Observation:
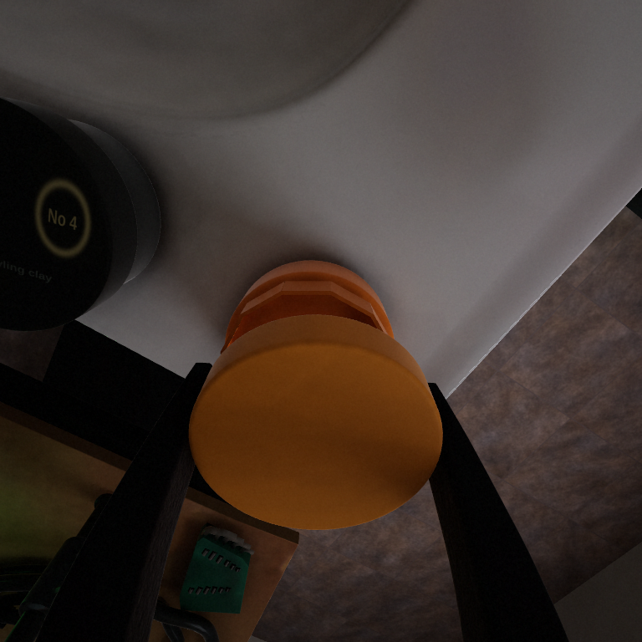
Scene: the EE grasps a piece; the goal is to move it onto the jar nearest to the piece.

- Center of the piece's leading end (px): (316, 413)
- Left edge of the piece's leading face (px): (203, 406)
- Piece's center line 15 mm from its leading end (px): (315, 448)
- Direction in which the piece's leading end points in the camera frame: [0.01, -0.46, 0.89]
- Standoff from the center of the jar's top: 21.4 mm
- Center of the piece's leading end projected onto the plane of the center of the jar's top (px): (318, 379)
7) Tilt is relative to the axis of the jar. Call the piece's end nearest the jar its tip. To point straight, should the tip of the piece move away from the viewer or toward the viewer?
away
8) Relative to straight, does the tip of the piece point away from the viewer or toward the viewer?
toward
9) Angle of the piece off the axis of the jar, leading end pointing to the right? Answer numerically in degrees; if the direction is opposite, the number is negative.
-1.4
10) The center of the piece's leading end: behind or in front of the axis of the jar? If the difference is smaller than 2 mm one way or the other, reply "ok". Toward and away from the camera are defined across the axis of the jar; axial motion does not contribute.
Behind
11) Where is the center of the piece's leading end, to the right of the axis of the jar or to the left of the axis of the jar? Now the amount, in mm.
Right, 4.2 mm
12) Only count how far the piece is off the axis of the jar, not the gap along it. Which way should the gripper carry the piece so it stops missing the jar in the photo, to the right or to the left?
It should carry it to the left.
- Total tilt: 5.4°
